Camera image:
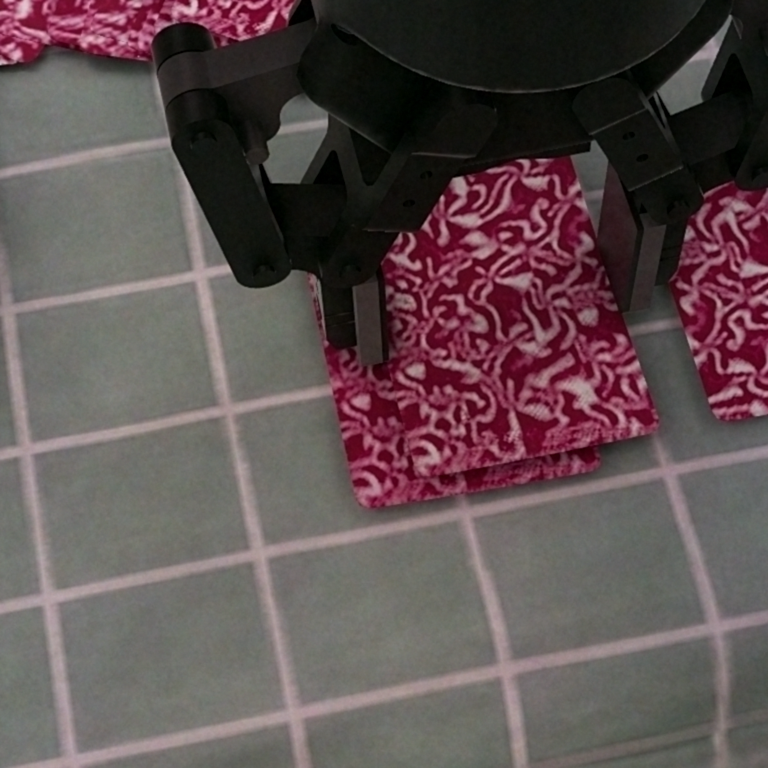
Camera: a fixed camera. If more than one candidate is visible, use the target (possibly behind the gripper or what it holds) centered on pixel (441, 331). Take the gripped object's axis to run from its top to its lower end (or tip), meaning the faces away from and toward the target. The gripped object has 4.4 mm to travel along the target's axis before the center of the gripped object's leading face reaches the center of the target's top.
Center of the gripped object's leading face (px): (493, 301)
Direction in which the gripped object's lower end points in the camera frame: [0.01, 0.49, 0.87]
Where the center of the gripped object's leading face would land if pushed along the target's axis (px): (492, 311)
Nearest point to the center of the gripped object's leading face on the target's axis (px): (442, 321)

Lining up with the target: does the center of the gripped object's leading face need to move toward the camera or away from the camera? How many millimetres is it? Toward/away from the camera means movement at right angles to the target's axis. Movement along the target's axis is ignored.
6 mm toward

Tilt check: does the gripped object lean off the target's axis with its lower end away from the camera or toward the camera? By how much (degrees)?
0°
